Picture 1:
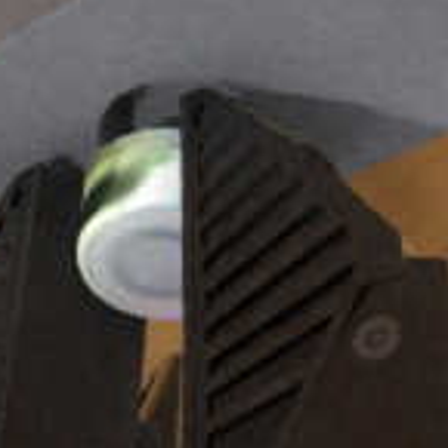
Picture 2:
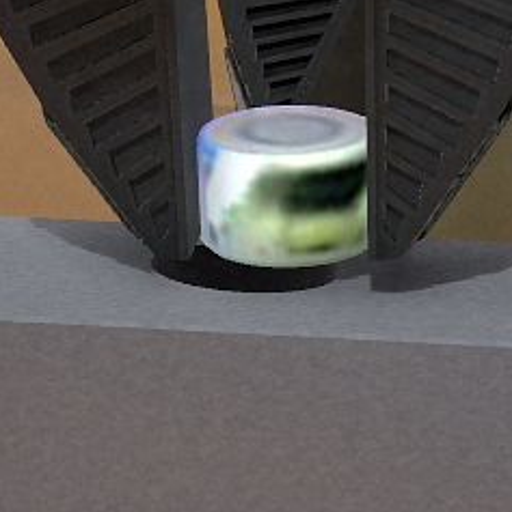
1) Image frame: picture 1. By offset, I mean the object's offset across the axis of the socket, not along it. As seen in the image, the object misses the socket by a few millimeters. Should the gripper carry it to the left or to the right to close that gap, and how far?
To the right, 1.9 mm

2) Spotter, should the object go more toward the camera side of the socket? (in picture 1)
Yes

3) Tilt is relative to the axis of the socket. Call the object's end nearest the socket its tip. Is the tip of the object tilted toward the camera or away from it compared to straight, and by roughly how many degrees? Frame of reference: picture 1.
Away from the camera, 6°
